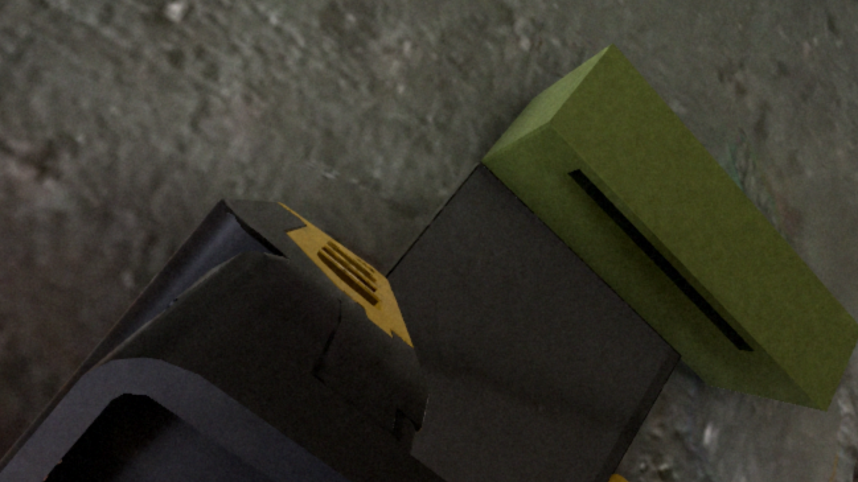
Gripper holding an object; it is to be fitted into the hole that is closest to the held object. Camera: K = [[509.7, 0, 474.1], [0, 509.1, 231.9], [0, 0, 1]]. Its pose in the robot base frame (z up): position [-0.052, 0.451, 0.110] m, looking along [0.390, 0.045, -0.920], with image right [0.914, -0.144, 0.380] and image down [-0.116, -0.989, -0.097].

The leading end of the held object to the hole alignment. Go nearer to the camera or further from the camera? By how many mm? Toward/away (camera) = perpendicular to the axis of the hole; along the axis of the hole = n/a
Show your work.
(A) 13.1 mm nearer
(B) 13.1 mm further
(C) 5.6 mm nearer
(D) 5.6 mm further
Leading end at (583, 265), hole at (665, 266)
Gap along the axis ≈ 19.3 mm
Pushed straight in, it lands at (618, 213)
Its miss has a component of 21.7 px nearer to the camera
Scale that way ≈ 1.66 px/mm
Offset = 21.7 / 1.66 = 13.1 mm
Answer: B
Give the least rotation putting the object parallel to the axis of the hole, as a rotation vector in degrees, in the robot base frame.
[-1, 1, -1]
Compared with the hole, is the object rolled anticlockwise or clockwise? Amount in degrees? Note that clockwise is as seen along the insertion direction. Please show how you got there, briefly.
Across its leading end, its midline runs from (477, 163) to (675, 354)
Matched to the hole, that would run from (477, 163) to (676, 354)
So it's rolled about 1° clockwise
Answer: Clockwise, 1 degree
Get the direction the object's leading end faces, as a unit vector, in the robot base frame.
[0.74, 0.67, 0.02]
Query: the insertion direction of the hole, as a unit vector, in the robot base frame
[0.75, 0.66, 0.00]
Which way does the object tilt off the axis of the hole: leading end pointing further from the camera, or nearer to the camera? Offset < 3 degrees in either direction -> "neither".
neither
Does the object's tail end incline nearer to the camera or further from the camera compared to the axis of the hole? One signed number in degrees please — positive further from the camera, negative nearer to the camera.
1
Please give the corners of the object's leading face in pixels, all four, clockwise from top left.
(474, 164), (481, 161), (681, 355), (669, 352)
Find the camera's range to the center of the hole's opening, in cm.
16.3 cm
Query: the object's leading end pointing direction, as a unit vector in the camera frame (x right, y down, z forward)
[0.59, -0.75, 0.30]
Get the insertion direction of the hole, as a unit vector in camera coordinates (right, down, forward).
[0.59, -0.74, 0.32]
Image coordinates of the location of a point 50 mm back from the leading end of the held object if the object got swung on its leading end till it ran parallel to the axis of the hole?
(475, 422)
